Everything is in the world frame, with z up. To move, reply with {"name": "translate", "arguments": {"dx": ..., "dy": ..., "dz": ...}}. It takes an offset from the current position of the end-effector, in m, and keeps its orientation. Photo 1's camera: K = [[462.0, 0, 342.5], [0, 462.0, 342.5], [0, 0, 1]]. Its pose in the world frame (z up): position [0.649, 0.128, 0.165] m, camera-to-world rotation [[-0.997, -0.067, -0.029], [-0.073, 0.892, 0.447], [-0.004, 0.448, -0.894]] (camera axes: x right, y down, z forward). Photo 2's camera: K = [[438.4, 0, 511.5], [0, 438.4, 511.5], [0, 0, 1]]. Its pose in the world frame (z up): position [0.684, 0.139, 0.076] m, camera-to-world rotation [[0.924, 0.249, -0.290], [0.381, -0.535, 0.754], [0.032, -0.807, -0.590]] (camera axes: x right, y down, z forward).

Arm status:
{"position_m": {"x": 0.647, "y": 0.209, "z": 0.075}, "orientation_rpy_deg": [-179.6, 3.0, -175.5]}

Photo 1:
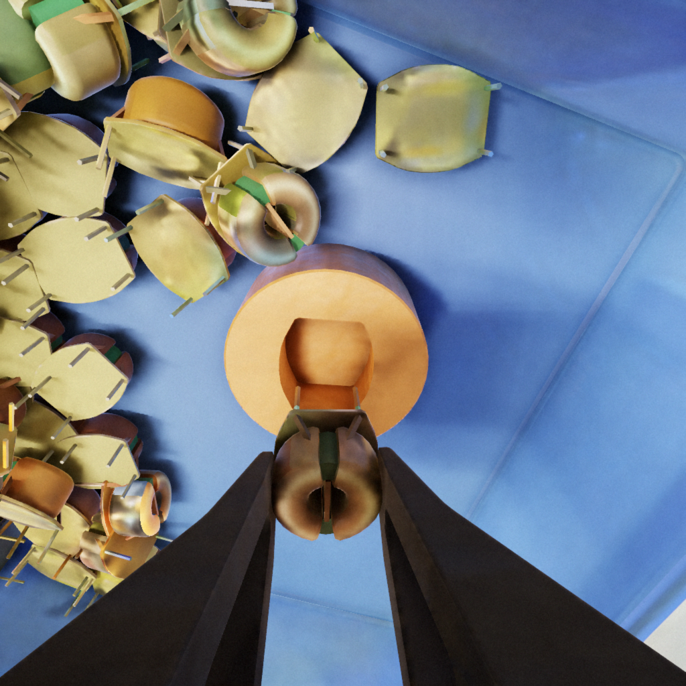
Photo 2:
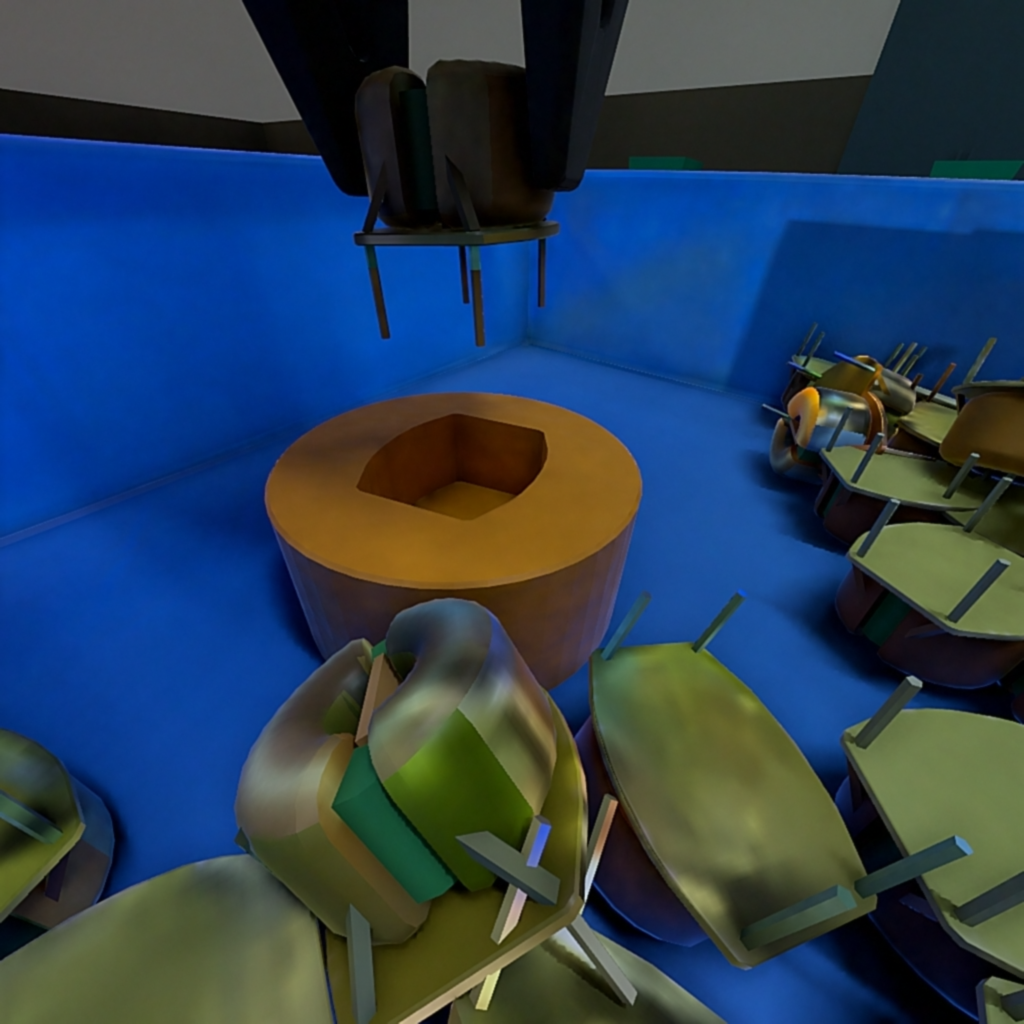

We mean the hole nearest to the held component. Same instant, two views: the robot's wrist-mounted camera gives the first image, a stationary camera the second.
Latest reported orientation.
[-179.6, 3.0, -175.5]

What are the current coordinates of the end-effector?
{"x": 0.647, "y": 0.209, "z": 0.075}

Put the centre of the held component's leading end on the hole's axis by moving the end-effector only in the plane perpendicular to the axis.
{"name": "translate", "arguments": {"dx": 0.001, "dy": -0.008, "dz": 0.000}}
